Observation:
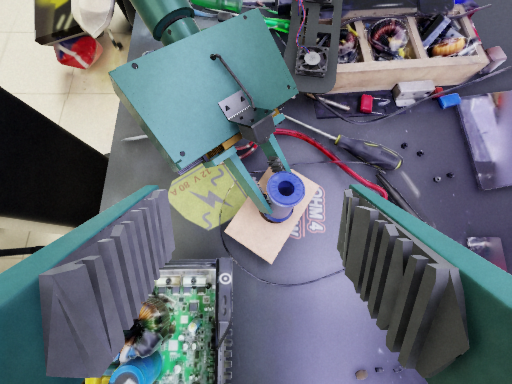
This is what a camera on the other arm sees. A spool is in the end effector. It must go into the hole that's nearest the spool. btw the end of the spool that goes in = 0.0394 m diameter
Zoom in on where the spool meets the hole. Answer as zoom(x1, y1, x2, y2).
zoom(230, 150, 330, 250)
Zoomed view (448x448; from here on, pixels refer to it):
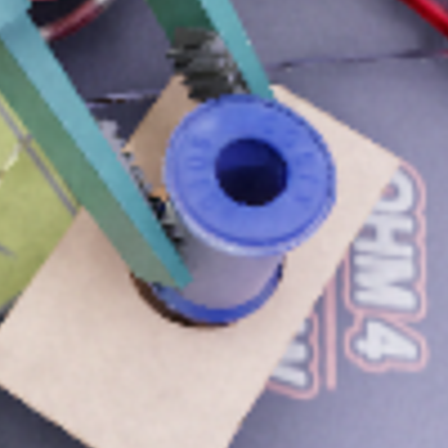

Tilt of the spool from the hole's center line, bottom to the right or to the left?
left

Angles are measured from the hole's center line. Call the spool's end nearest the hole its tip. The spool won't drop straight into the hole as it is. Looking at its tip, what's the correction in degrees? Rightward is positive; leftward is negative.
+5.3°

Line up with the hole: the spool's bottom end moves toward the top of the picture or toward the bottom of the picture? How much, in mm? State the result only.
up, 1.8 mm

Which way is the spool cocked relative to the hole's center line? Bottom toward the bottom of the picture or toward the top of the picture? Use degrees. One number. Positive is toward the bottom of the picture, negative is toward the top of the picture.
8.8

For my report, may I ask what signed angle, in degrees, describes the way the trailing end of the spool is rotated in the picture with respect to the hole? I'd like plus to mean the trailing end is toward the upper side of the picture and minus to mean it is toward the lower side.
+8.8°

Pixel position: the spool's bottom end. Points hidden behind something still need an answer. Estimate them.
[211, 254]

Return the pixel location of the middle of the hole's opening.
[203, 251]

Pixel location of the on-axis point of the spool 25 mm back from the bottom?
[229, 219]

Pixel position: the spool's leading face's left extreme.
[140, 251]

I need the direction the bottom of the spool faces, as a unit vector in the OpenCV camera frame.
[-0.09, 0.41, 0.91]

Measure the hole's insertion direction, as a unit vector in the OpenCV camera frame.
[0.00, 0.27, 0.96]

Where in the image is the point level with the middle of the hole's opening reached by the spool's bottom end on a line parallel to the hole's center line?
[210, 257]
